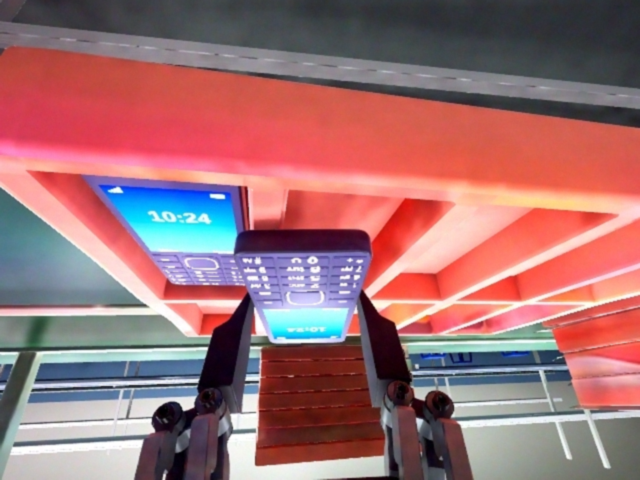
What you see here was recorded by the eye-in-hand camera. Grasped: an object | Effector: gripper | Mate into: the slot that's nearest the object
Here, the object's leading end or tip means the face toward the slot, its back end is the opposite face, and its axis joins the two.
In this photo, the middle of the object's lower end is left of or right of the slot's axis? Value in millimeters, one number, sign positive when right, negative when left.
-16.1
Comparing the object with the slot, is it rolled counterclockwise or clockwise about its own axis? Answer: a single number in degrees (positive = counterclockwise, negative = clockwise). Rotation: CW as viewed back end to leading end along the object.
+9
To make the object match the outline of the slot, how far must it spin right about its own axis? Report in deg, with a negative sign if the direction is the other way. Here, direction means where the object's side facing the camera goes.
+9
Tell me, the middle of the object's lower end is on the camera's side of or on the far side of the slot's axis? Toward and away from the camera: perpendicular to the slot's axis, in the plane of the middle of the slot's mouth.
Far side
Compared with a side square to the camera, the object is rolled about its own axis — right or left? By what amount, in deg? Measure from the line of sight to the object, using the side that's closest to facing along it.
1 deg left
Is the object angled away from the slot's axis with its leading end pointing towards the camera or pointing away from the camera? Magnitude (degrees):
7 deg away
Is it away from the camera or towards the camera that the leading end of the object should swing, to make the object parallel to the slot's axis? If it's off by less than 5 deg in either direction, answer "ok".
Towards
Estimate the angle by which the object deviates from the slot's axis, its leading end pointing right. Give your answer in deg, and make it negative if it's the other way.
+1
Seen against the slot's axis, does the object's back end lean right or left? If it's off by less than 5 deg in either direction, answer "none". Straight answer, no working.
none
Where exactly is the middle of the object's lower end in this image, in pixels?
(306, 290)
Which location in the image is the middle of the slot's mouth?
(333, 266)
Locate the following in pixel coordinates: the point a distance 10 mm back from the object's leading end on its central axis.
(306, 307)
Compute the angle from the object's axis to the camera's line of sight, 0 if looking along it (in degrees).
66
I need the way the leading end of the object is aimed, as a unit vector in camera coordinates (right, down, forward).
[-0.02, -0.84, 0.54]
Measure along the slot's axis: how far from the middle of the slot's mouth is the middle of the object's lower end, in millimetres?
9.4 mm
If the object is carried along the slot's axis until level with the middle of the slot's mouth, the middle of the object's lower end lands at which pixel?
(305, 275)
